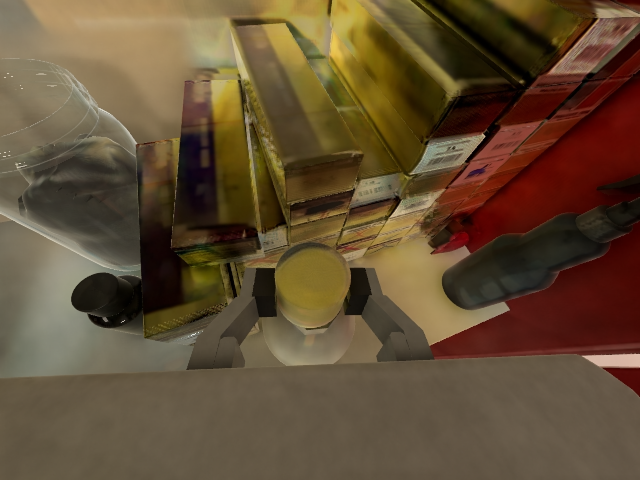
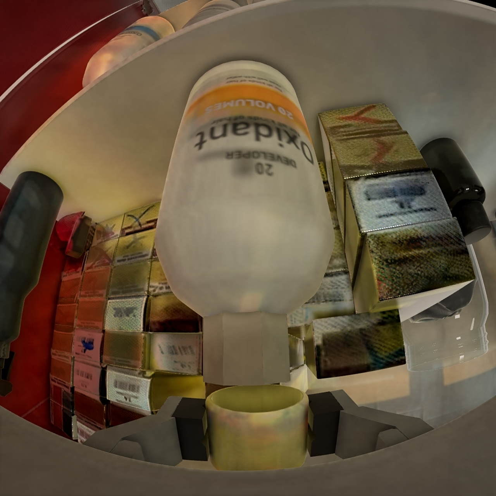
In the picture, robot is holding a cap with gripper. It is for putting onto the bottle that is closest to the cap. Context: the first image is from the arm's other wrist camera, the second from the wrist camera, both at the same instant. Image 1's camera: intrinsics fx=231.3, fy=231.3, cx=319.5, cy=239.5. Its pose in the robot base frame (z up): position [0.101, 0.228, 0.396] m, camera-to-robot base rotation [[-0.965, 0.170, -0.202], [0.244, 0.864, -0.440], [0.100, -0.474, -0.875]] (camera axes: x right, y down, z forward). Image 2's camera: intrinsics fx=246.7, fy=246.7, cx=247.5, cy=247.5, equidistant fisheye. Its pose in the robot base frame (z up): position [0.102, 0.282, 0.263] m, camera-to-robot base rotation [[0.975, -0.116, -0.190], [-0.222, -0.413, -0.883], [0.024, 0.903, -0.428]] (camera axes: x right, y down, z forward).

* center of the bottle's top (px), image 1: x=314, y=303
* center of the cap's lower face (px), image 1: x=310, y=295
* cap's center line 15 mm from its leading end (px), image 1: x=311, y=282
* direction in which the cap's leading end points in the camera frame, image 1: [-0.09, 0.61, 0.79]
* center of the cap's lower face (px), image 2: x=256, y=396
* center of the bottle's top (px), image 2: x=247, y=381
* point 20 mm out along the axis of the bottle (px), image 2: x=249, y=438
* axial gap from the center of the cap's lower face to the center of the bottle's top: 5.7 mm
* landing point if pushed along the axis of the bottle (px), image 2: x=256, y=380
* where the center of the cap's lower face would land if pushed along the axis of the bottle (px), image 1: x=309, y=298
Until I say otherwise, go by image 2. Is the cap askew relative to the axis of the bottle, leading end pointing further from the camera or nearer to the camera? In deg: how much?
9 deg nearer
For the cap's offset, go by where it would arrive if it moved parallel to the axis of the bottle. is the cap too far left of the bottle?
no
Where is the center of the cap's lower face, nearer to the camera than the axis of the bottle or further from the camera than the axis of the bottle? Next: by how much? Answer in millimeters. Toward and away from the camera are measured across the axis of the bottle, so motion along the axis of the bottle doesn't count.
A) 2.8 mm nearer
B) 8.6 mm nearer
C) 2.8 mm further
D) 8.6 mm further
C
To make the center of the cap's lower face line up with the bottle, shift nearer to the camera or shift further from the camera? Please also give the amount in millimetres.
2.8 mm nearer
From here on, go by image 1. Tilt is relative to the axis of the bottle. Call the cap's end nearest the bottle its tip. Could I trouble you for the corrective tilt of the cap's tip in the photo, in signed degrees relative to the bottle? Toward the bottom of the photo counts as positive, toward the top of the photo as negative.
-9°
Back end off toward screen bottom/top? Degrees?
Toward screen top, 9°
